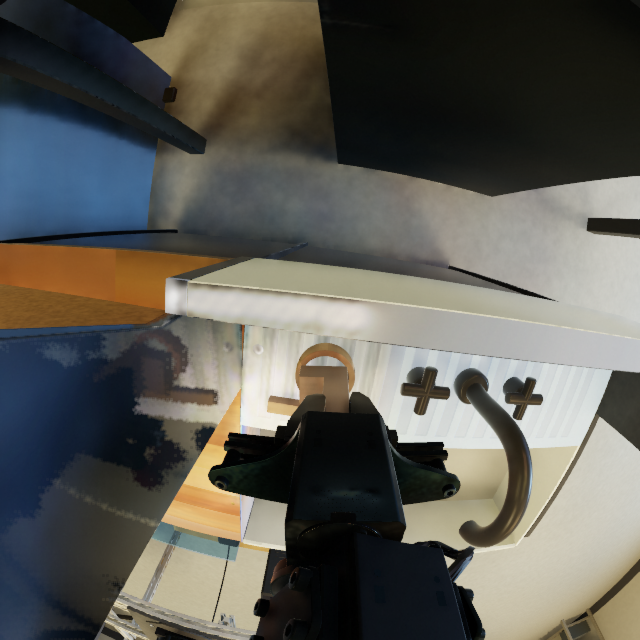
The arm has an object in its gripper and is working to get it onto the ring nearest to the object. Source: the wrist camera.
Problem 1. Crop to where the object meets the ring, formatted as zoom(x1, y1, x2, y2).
zoom(250, 320, 380, 450)
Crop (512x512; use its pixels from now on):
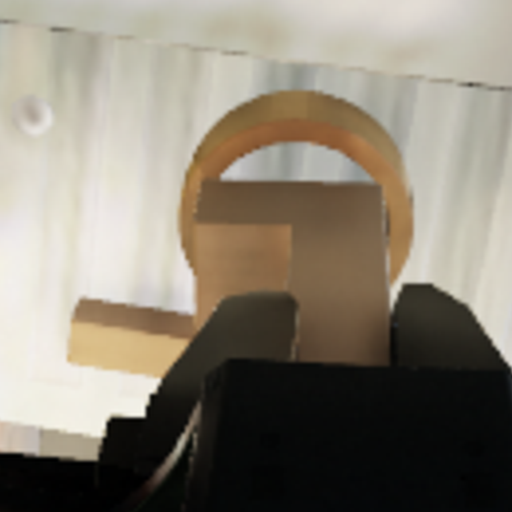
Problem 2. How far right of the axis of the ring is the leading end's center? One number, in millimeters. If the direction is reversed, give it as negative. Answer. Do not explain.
-0.6
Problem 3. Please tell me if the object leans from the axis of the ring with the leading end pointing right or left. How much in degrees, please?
0 degrees
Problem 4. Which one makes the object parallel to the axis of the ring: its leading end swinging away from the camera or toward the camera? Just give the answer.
Away
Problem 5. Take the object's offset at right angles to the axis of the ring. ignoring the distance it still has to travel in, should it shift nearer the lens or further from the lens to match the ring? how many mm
nearer the lens, 3.4 mm
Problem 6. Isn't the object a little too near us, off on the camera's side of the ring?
No
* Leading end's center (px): (290, 253)
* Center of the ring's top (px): (295, 229)
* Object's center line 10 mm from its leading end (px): (288, 285)
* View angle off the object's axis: 32 degrees
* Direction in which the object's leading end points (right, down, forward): [0.04, -0.34, 0.94]
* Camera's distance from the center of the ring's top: 21.4 cm
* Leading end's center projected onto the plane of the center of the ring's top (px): (291, 247)
